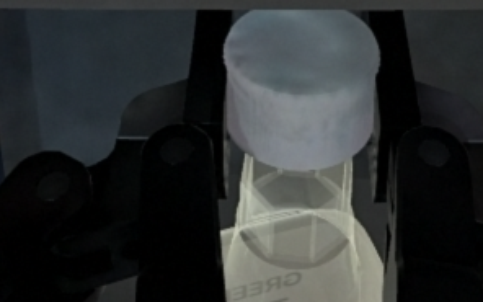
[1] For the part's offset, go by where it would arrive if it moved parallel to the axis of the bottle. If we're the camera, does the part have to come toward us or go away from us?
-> away from us
